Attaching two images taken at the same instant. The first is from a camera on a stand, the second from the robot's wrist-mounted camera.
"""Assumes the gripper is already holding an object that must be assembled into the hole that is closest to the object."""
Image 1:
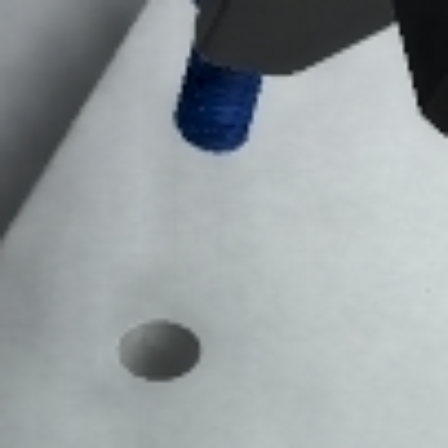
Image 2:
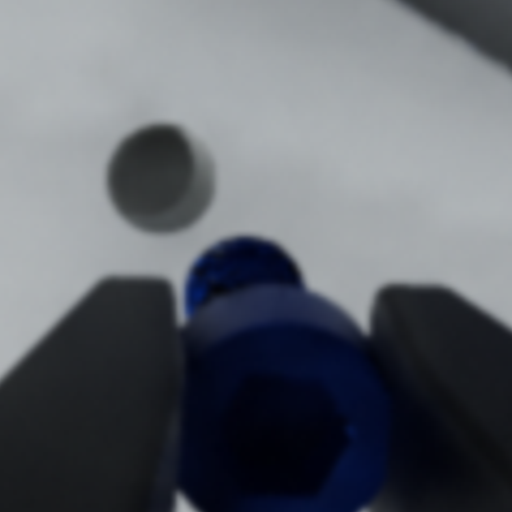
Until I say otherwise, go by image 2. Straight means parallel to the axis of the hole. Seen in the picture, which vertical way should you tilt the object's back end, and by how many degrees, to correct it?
Up, 8°

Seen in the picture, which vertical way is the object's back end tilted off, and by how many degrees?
Down, 8°

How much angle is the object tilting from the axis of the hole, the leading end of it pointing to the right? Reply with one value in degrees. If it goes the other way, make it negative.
+5

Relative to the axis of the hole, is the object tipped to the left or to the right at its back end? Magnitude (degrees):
5° left

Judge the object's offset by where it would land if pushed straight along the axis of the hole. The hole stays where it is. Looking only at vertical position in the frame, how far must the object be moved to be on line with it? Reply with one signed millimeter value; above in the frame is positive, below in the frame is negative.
+5 mm

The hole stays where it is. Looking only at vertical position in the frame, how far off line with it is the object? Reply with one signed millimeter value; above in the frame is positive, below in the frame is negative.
-5 mm
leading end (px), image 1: (210, 126)
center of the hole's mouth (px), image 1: (158, 349)
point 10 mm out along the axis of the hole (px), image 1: (160, 286)
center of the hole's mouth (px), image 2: (163, 178)
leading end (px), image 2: (243, 291)
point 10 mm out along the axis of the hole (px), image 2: (178, 187)
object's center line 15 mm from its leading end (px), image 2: (261, 360)
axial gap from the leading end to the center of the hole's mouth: 32 mm
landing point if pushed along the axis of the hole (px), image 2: (183, 241)
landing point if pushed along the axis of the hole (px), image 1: (203, 333)

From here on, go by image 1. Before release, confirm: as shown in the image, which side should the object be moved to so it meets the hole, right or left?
Left

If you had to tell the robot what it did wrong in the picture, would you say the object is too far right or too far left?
I'd say it's too far right.
